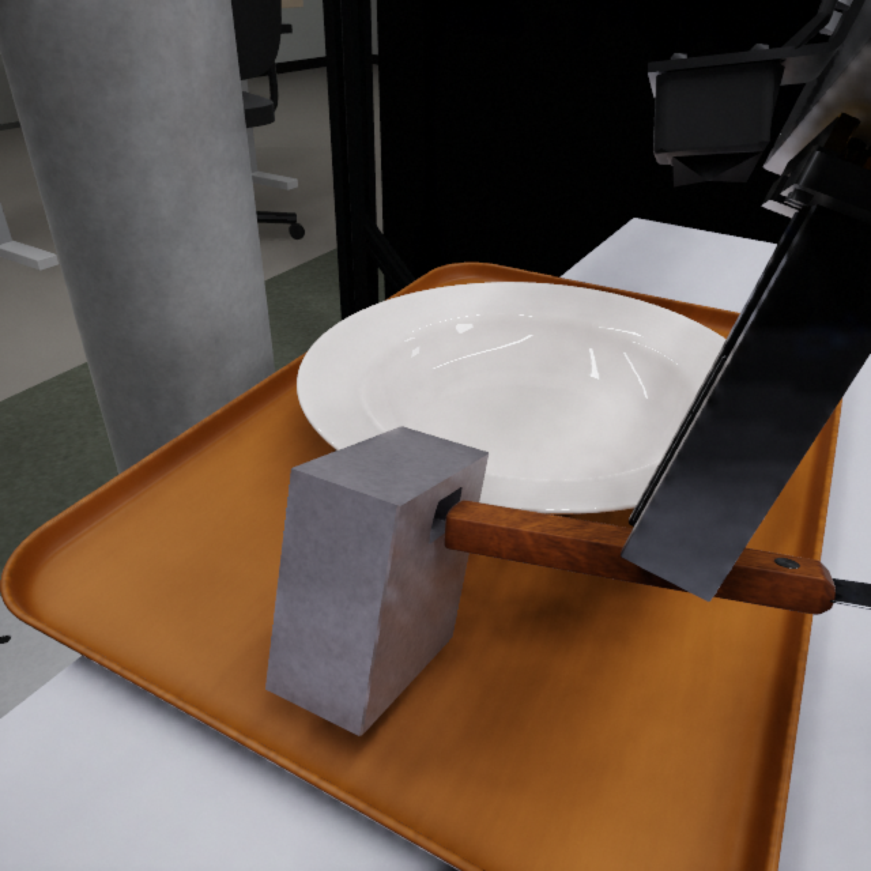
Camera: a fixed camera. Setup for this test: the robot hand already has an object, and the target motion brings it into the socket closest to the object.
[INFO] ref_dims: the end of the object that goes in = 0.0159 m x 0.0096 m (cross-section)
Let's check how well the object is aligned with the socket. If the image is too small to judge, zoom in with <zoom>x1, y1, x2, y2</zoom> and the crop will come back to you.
<zoom>380, 430, 630, 680</zoom>
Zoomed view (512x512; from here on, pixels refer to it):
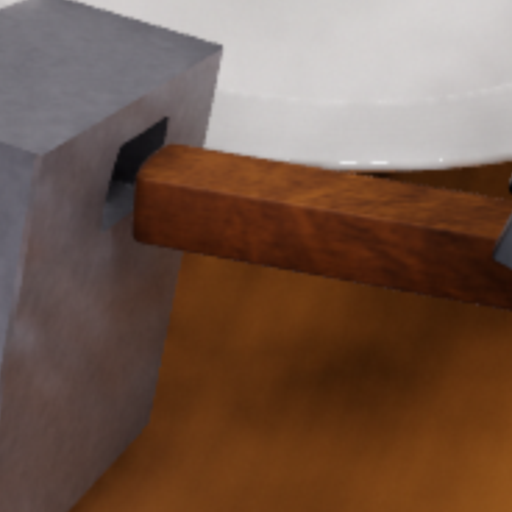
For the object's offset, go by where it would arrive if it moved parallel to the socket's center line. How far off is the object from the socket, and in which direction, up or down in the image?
2 mm down
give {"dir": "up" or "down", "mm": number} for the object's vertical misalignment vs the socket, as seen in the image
{"dir": "down", "mm": 2}
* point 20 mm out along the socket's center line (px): (268, 218)
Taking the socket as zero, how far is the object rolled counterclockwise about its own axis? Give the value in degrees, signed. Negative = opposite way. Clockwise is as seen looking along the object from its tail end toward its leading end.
2
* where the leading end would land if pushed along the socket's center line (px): (131, 186)
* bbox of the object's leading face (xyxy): [123, 139, 159, 242]
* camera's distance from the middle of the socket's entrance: 20.8 cm
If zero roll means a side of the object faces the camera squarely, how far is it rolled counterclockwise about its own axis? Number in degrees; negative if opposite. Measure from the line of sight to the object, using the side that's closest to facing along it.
24
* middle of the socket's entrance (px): (135, 173)
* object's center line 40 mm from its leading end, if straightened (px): (418, 285)
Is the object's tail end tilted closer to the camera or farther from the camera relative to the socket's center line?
farther
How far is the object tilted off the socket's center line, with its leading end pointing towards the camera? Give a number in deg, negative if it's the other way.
4
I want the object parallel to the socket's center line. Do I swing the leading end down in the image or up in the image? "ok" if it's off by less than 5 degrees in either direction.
up
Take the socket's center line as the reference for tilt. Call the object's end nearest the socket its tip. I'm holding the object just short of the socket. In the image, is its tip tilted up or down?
Down
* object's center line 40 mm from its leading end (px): (431, 241)
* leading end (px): (142, 189)
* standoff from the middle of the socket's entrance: 2 mm
